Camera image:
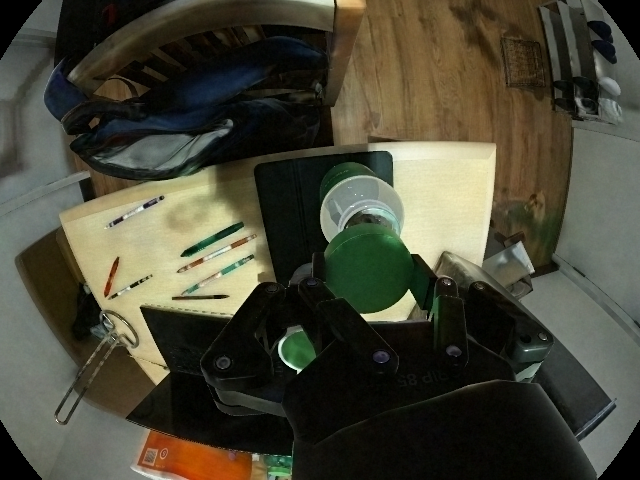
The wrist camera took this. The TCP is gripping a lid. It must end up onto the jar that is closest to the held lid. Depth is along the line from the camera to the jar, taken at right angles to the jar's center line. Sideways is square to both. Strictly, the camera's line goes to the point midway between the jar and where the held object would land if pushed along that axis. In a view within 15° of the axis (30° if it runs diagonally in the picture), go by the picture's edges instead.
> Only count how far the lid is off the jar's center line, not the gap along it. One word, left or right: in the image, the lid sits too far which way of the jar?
left

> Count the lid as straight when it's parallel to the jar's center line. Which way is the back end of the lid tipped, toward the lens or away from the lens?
Toward the lens

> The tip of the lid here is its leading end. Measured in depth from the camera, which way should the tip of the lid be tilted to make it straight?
Toward the camera

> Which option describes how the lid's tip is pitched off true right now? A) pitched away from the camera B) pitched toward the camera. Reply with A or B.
A
